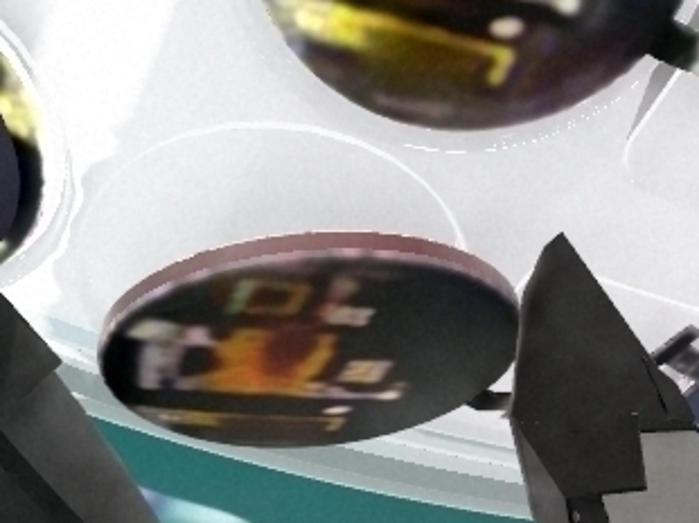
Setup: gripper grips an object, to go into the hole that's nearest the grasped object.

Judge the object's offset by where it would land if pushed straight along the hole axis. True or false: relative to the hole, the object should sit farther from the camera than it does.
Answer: True

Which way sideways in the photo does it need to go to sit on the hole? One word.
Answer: left

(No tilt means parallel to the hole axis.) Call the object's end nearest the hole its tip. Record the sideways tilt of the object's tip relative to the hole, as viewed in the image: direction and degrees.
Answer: Left, 6°

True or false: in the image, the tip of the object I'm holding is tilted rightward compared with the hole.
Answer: False

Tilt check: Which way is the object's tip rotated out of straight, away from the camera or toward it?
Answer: The tip is rotated 14° toward the camera.
